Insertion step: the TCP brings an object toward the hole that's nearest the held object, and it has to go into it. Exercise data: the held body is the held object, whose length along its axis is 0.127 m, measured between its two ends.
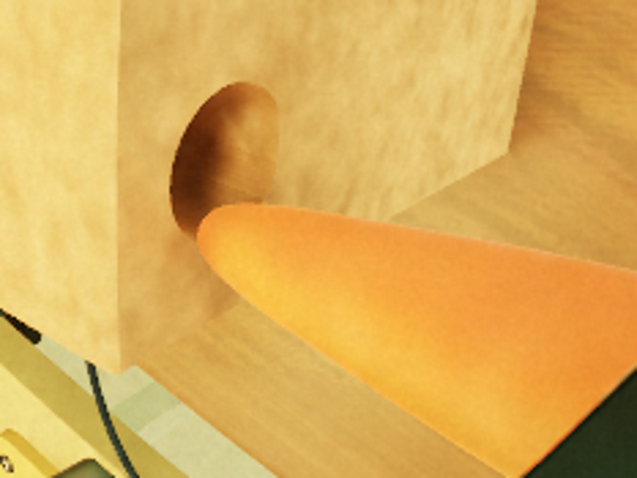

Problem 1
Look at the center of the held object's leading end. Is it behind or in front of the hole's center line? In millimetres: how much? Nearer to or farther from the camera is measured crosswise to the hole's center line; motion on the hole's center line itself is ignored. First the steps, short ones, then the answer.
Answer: Leading end at (204, 227), hole at (229, 164)
Gap along the axis ≈ 0.0 mm
Pushed straight in, it lands at (203, 227)
Its miss has a component of 0.5 px toward the viewer
Scale that way ≈ 5.29 px/mm
Offset = 0.5 / 5.29 = 0.1 mm
Final answer: 0.1 mm in front

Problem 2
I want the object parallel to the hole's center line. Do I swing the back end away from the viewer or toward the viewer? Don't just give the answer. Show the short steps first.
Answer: Leading end at (204, 227)
30 mm back along its center line: (445, 326)
If it were straight, that would be at (440, 326)
The difference has a component of 5.3 px away from the viewer
At about 3.5 px/mm, that's 5.3 / 3.5 = 1.5 mm
Its back end leans asin(1.5 / 30) = 3° that way, so its leading end points toward the viewer
Final answer: toward

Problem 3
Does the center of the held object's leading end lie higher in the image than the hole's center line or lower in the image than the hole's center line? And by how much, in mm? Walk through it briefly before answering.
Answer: Leading end at (204, 227), hole at (229, 164)
Gap along the axis ≈ 0.0 mm
Pushed straight in, it lands at (203, 227)
Its miss has a component of 67.7 px toward the bottom of the picture
Scale that way ≈ 9.05 px/mm
Offset = 67.7 / 9.05 = 7.5 mm
Final answer: 7.5 mm lower
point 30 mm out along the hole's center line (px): (469, 254)
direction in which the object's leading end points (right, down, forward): [-0.88, -0.36, 0.31]
